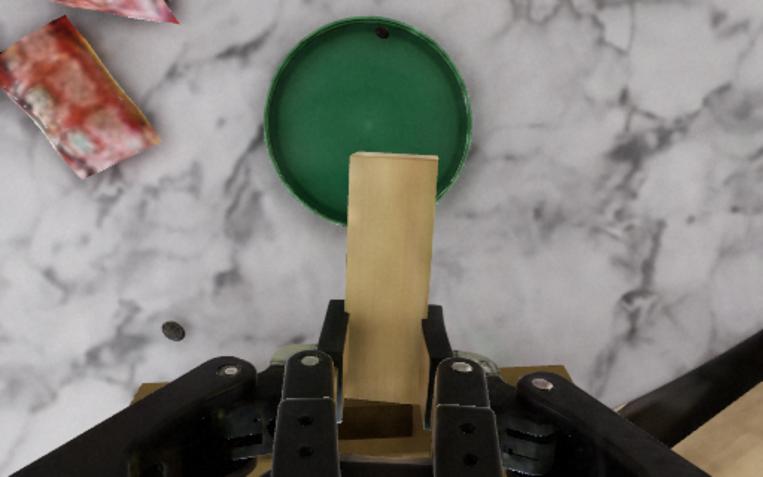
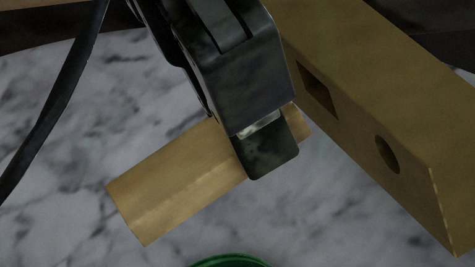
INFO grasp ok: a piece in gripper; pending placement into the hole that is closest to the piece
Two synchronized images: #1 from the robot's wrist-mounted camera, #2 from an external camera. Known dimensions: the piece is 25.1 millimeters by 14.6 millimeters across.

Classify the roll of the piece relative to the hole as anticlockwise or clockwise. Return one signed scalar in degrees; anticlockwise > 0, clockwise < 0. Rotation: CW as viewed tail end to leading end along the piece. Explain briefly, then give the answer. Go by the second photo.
Across its leading end, its midline runs from (277, 84) to (306, 122)
Matched to the hole, that would run from (278, 87) to (304, 120)
So it's rolled about 8° clockwise
So: -8

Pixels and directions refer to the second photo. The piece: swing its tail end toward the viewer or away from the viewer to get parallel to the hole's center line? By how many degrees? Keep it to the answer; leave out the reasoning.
9° toward

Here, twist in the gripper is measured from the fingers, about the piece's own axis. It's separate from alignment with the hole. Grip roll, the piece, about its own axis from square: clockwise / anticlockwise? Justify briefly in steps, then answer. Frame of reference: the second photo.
Across its leading end, its midline runs from (277, 84) to (306, 122)
Square in the fingers, that would run from (278, 86) to (305, 120)
So it's rolled about 6° clockwise
So: Clockwise

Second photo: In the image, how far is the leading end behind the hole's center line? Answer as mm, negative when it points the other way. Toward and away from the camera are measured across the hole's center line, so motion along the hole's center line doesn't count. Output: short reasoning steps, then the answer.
The second photo: leading end at (291, 103), hole at (316, 89)
The first photo: leading end at (383, 390), hole at (373, 421)
Let g be the gap along the axis, d the offset away from the second photo's camera, and s the offset downward in the second photo
s ≈ -0.1 mm
In the second photo it looks 10.8 mm out along the axis: 0.97 g + 0.25 d = 10.8
In the first photo it looks 3.5 mm across the axis (right is positive): 0.8 d - 0.6 s = 3.5
Solving: g = 10.0 mm, d = 4.3 mm
So: 4.3

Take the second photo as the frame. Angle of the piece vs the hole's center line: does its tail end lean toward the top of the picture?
No

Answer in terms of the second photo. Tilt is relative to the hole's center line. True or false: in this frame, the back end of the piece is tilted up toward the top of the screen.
False
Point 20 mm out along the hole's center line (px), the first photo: (371, 370)
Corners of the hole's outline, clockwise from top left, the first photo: (334, 407), (412, 404), (416, 436), (332, 440)
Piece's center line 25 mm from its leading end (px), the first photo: (387, 317)
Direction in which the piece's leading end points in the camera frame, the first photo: [-0.05, 0.97, 0.22]
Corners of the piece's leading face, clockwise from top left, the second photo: (270, 73), (299, 111), (313, 134), (284, 96)
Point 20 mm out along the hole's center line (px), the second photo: (271, 115)
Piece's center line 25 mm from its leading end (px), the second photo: (236, 140)
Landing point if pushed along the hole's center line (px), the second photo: (314, 90)
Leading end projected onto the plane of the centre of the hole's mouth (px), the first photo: (384, 416)
